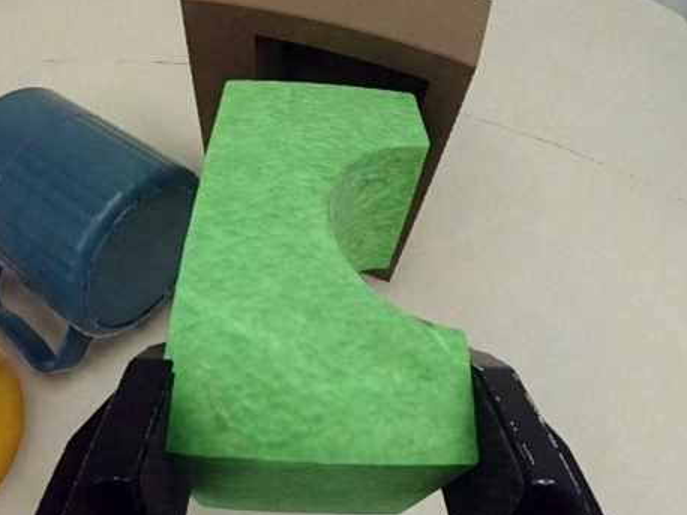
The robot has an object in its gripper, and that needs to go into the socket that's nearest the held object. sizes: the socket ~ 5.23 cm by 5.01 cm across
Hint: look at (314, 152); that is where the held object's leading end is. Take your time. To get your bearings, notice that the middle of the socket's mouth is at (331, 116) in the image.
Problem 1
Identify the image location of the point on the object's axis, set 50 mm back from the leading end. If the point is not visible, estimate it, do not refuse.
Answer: (312, 285)
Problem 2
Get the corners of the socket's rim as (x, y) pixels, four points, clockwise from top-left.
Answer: (254, 34), (429, 80), (395, 190), (258, 147)
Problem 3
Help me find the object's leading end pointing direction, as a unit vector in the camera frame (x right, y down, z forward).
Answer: [0.02, -0.88, 0.47]
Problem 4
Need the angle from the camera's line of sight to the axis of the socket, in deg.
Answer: 43.6°
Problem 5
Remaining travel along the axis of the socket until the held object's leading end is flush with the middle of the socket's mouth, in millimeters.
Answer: 17.2 mm
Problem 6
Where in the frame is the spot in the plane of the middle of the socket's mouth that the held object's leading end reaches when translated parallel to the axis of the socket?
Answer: (332, 117)
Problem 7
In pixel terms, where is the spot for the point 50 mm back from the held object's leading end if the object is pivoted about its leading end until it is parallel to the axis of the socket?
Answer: (245, 288)
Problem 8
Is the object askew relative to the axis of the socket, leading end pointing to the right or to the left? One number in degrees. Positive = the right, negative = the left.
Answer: -15.8
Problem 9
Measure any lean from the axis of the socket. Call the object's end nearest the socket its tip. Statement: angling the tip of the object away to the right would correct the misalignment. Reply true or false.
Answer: true
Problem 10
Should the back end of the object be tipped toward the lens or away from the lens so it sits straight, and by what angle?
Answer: Away from the lens, 13.4°
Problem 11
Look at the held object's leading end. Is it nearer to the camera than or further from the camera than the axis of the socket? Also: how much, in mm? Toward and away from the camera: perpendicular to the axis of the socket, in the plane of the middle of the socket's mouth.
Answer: Further, 0.5 mm
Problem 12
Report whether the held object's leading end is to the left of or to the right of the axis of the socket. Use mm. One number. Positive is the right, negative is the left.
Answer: +0.5
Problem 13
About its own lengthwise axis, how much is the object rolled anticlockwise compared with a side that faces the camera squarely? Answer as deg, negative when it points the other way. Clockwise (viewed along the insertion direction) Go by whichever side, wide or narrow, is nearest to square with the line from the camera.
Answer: -3.8
